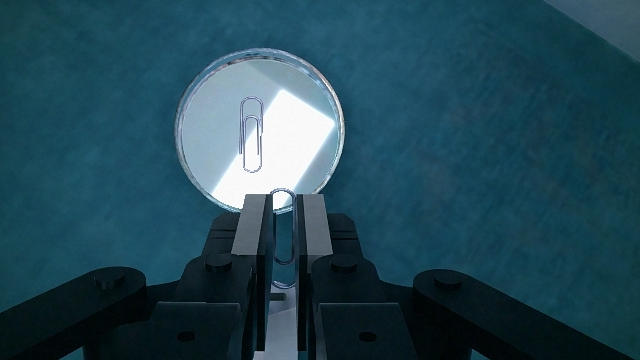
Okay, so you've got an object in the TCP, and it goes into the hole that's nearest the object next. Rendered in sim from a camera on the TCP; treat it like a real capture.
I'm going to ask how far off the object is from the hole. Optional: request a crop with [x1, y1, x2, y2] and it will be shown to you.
[190, 180, 330, 320]
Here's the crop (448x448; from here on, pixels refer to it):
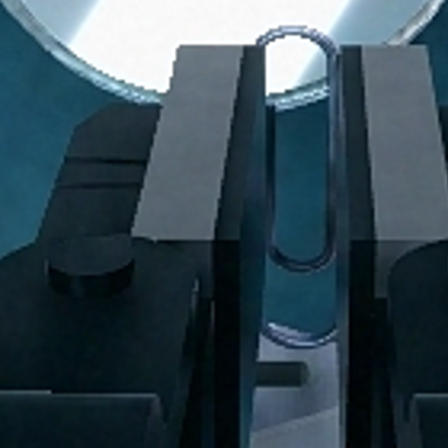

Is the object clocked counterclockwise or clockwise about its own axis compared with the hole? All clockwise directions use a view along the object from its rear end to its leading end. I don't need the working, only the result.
Clockwise

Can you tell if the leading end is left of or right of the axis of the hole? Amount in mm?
Right, 4.9 mm

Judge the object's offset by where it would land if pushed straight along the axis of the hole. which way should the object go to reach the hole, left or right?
left

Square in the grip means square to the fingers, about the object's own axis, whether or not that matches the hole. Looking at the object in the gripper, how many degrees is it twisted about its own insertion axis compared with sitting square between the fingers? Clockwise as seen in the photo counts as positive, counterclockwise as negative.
6.3°

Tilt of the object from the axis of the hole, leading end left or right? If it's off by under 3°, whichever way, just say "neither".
neither

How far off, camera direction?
1.6 mm too far from the camera.

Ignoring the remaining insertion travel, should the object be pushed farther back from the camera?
No.

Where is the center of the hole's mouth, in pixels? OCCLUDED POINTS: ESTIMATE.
[239, 373]

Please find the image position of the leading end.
[299, 348]

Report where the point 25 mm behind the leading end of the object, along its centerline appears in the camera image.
[300, 67]

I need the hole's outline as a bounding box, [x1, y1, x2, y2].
[168, 360, 309, 386]

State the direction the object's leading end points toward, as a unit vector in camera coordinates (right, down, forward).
[-0.02, 0.94, 0.34]

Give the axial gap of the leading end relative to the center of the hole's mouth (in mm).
1.3 mm

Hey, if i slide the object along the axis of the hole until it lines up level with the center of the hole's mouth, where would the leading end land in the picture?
[298, 362]

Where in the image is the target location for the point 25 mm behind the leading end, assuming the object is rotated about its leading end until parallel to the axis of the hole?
[301, 66]
